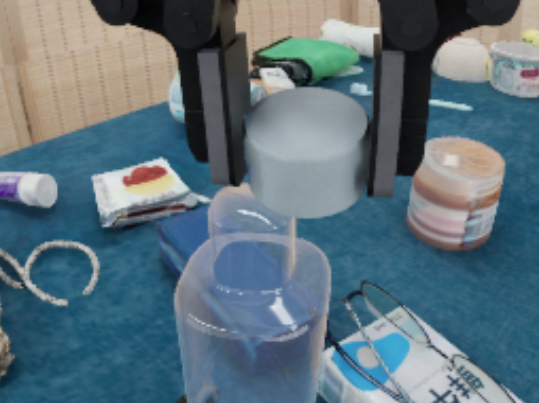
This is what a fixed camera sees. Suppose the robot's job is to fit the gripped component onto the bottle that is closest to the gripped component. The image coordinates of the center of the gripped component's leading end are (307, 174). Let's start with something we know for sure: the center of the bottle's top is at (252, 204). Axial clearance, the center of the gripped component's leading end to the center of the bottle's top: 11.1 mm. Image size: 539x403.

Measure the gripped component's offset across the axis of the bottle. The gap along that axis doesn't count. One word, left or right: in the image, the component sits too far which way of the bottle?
right
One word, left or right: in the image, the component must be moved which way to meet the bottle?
left
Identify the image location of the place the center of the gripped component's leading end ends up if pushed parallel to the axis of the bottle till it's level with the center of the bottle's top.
(306, 208)
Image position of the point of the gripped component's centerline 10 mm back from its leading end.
(307, 145)
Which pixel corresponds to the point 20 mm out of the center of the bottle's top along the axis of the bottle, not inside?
(249, 142)
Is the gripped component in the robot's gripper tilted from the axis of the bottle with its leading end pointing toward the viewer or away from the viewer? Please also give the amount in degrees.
10.9 degrees away
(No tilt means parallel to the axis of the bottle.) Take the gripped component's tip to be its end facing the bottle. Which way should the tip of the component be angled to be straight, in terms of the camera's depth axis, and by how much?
Toward the camera, 10.9°
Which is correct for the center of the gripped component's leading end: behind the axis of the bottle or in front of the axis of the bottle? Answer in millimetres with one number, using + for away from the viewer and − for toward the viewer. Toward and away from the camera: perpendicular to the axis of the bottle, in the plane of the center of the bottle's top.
-2
